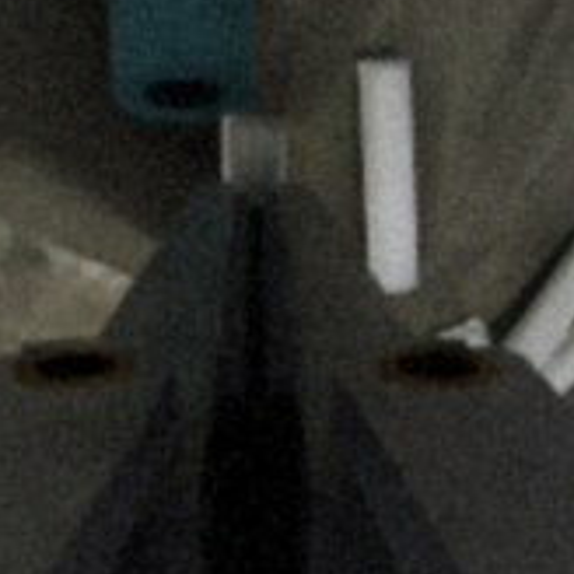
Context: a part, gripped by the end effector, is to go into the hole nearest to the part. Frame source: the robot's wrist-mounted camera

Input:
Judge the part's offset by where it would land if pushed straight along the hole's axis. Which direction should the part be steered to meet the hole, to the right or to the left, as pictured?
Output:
It should be steered to the left.
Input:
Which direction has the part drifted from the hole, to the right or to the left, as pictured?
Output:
It has drifted to the right.
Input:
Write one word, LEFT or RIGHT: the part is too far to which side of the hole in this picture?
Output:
RIGHT
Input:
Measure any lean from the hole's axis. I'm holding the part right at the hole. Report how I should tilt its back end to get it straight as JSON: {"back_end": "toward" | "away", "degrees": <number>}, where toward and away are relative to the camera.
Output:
{"back_end": "toward", "degrees": 20}
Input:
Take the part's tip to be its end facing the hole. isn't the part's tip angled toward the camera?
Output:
yes
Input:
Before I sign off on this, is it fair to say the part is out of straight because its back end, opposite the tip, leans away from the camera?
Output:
Yes
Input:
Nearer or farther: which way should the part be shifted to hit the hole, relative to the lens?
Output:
Farther
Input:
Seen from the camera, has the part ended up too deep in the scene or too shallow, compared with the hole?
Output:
Too shallow
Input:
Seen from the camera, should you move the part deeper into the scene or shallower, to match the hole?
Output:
Deeper
